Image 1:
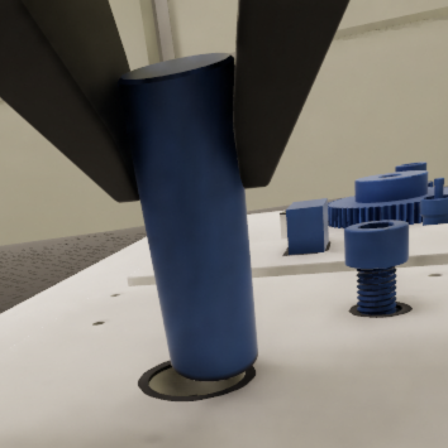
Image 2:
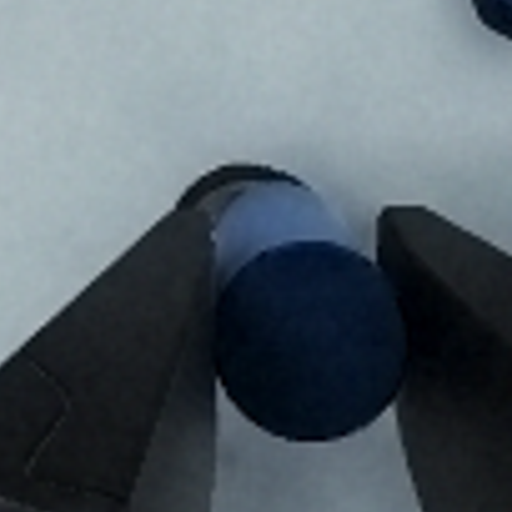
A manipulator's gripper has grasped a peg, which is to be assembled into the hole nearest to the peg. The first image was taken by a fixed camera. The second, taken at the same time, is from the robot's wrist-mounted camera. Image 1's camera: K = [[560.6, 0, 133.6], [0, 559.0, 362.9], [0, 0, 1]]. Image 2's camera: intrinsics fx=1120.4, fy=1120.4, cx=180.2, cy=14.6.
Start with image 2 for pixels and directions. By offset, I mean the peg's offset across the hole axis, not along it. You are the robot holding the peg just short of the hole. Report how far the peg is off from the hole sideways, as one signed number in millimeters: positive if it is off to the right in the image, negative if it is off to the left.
+4 mm
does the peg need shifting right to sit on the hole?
no
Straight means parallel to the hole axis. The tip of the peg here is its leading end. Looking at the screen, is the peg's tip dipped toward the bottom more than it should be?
No
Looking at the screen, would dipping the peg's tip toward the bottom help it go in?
Yes
